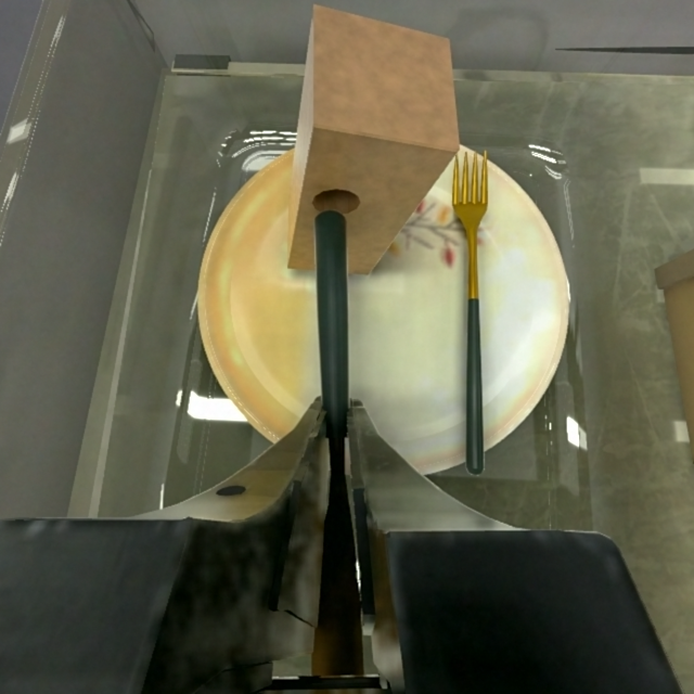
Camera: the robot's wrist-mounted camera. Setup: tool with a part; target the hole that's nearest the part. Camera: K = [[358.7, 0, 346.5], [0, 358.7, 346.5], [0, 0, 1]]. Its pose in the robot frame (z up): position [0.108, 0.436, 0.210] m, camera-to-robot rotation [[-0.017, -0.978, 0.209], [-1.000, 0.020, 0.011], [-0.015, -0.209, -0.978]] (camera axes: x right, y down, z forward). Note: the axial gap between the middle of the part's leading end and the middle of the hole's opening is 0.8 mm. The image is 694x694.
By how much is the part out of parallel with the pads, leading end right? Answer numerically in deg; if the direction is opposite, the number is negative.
-1
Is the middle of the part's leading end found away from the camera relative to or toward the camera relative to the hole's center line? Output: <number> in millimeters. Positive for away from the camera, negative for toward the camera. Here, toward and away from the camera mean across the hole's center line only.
6
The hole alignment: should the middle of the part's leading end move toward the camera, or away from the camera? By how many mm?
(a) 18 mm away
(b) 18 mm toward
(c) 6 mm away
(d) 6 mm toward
d
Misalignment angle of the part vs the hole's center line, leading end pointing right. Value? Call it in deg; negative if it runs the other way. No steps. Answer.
-1
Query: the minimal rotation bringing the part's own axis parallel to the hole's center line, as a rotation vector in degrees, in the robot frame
[0, -2, -1]
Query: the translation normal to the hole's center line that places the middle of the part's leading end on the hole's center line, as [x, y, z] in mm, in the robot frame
[0.0, -2.9, 6.0]
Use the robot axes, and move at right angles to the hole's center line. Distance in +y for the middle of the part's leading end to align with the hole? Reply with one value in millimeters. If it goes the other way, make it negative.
-3
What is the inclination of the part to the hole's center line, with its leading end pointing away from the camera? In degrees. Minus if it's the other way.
2
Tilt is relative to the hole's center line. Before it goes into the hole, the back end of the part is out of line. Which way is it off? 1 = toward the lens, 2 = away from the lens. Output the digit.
1
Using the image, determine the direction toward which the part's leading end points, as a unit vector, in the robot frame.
[1.00, 0.02, -0.03]
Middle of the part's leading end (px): (329, 213)
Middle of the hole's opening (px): (336, 202)
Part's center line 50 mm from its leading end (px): (333, 329)
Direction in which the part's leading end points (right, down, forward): [-0.04, -0.97, 0.24]
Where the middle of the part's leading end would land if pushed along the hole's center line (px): (329, 211)
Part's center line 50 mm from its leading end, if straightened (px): (330, 331)
